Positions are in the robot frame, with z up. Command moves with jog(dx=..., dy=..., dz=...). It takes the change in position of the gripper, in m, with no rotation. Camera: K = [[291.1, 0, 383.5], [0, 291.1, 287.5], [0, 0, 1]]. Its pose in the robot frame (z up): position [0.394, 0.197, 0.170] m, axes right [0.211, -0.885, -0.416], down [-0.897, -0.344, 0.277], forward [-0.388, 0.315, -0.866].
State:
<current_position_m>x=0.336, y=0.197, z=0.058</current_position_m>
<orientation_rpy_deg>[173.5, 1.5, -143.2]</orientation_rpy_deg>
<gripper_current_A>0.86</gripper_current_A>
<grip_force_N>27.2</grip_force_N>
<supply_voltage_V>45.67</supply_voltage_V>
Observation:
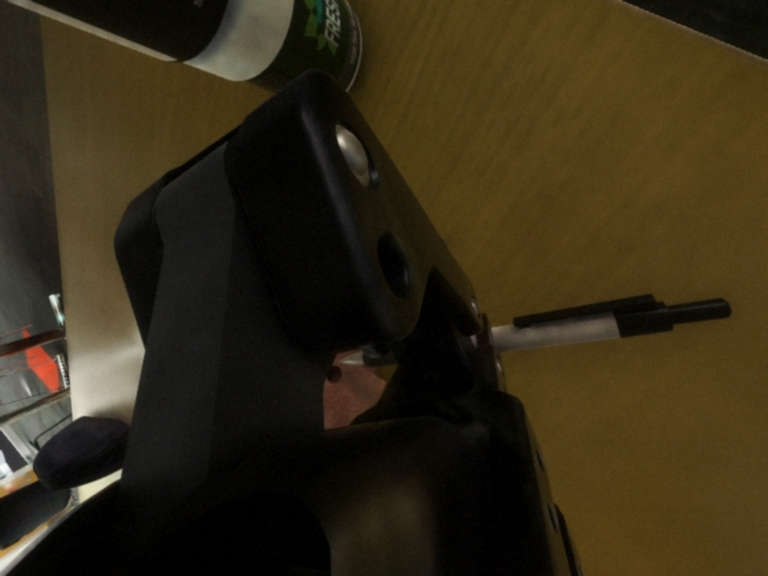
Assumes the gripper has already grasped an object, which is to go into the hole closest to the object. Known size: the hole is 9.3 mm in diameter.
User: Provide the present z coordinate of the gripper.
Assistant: 0.058

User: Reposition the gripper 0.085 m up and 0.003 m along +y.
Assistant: jog(dx=0.000, dy=0.003, dz=0.085)

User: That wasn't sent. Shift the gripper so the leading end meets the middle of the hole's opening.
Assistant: jog(dx=-0.010, dy=0.003, dz=0.000)
